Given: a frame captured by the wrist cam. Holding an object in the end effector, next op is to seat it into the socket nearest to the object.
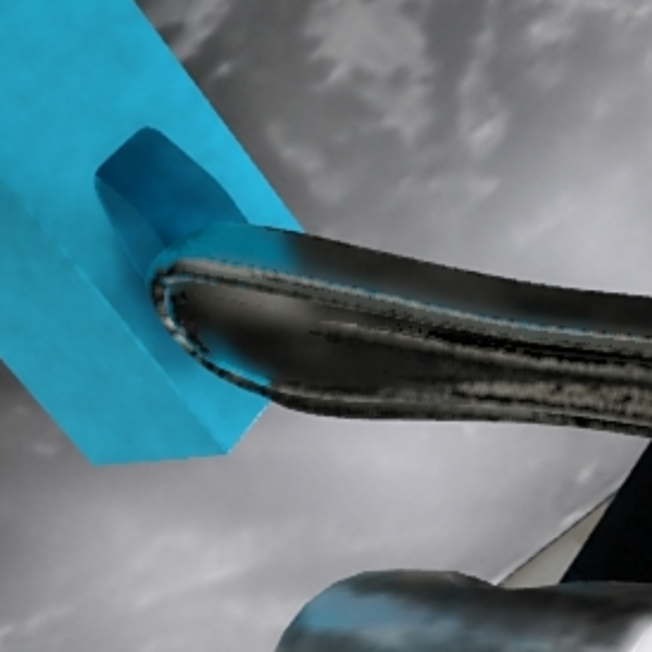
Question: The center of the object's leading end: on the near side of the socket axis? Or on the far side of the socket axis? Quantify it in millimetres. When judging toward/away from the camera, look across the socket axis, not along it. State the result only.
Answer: near side, 4.6 mm
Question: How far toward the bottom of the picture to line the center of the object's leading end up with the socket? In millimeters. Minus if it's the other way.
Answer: -6.9
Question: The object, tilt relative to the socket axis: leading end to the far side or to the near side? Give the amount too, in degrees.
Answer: far side, 9.5°
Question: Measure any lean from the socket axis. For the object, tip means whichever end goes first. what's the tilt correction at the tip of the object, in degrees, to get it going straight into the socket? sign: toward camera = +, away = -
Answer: +9.5°
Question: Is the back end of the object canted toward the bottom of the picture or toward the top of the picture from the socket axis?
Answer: down
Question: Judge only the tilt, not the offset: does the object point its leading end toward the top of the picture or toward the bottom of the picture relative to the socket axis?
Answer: up
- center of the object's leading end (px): (186, 309)
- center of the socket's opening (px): (192, 242)
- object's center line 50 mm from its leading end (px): (467, 343)
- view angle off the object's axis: 26.4°
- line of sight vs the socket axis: 35.1°
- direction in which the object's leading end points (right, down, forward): [-0.59, -0.02, 0.81]
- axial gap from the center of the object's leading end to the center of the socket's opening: 2.7 mm
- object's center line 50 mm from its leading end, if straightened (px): (525, 237)
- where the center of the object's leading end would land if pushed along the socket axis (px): (173, 312)
